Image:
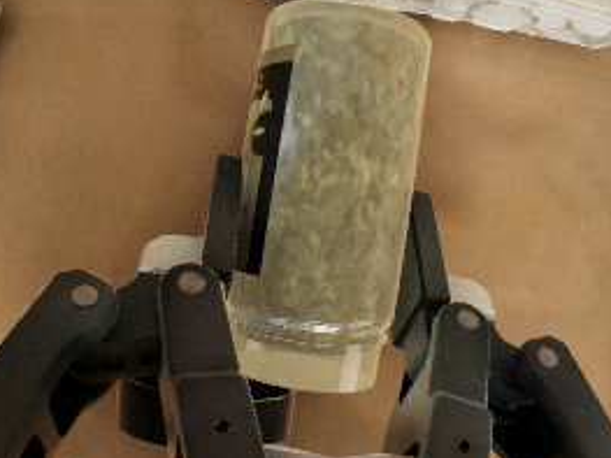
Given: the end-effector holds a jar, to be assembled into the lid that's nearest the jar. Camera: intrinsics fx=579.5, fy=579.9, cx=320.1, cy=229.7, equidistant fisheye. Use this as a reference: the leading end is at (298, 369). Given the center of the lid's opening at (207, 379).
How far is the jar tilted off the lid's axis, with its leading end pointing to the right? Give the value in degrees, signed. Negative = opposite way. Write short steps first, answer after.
Leading end at (298, 369)
50 mm back along its center line: (328, 166)
If it were straight, that would be at (322, 168)
The difference has a component of 4.8 px to the right
At about 4.06 px/mm, that's 4.8 / 4.06 = 1.2 mm
Its back end leans asin(1.2 / 50) = 1° that way, so its leading end points to the left
=> -1
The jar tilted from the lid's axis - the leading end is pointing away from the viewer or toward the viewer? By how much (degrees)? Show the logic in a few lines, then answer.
If it were straight, the jar would be seen about 81° from end-on
It's seen about 77° from end-on
Its back end leans 81 - 77 = 4° toward the viewer, so its leading end points away from the viewer
=> 4 degrees away
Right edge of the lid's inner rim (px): (290, 389)
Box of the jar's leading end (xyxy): [221, 350, 374, 392]
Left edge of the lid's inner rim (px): (125, 367)
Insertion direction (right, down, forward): [-0.12, 0.99, -0.09]
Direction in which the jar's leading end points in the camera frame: [-0.15, 0.99, -0.02]
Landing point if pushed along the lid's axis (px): (295, 392)
